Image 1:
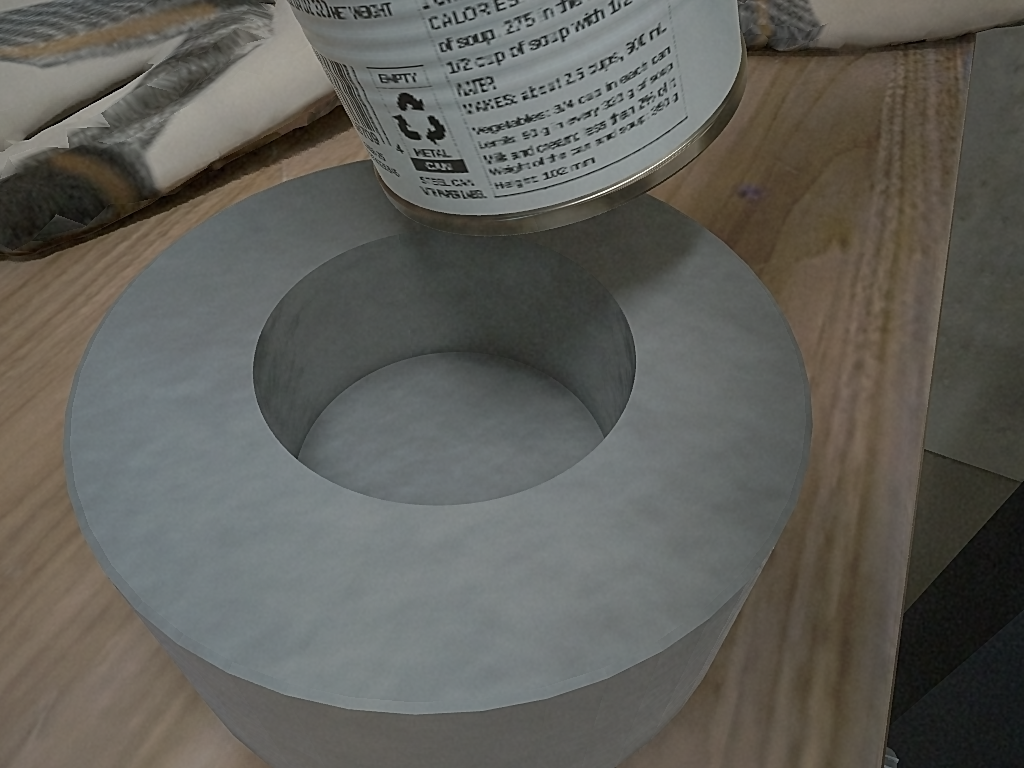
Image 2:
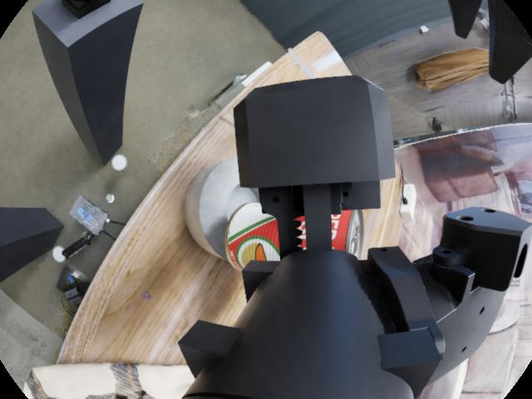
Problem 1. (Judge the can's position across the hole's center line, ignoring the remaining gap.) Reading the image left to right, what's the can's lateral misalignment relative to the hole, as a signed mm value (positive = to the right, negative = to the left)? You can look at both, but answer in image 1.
+19 mm
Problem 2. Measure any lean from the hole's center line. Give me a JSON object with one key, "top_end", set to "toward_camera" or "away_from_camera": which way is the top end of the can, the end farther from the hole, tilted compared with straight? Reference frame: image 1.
{"top_end": "toward_camera"}
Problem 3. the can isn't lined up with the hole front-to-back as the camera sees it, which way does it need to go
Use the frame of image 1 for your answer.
forward, toward the camera
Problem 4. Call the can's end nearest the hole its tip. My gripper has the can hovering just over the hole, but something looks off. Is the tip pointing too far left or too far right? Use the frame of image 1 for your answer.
Too far right.
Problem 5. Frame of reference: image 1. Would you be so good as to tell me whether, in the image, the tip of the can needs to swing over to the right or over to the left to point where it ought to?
It needs to swing 19° over to the left.
